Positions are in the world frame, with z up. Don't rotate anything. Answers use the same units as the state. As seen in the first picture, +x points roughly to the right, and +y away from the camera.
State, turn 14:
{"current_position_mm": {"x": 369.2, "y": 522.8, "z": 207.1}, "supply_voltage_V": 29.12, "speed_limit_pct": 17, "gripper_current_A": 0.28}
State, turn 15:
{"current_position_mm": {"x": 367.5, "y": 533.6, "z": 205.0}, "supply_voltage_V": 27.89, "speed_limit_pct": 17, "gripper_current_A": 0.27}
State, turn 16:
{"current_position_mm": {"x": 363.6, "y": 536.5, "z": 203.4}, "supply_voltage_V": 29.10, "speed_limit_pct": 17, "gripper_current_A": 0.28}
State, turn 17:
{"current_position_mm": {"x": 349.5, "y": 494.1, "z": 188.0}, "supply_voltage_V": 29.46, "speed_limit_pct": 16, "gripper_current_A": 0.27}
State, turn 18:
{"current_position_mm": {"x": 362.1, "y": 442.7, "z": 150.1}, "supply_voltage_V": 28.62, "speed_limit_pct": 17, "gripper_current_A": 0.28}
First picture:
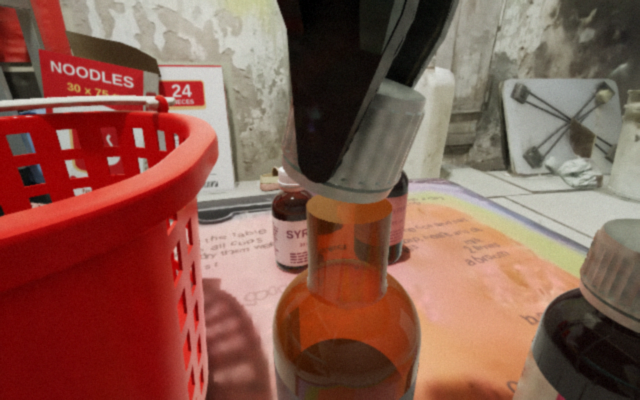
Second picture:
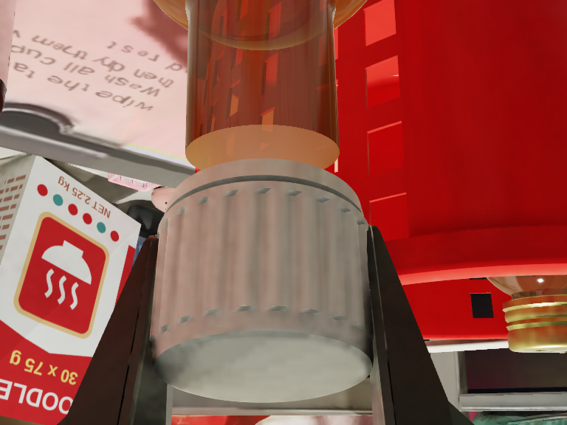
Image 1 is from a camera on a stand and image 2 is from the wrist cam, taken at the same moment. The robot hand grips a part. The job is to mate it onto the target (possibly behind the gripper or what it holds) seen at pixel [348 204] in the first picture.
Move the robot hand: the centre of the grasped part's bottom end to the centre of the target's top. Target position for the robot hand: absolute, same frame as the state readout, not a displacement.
{"x": 365.6, "y": 440.6, "z": 141.5}

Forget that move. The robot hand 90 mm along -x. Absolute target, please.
{"x": 272.1, "y": 442.7, "z": 150.1}
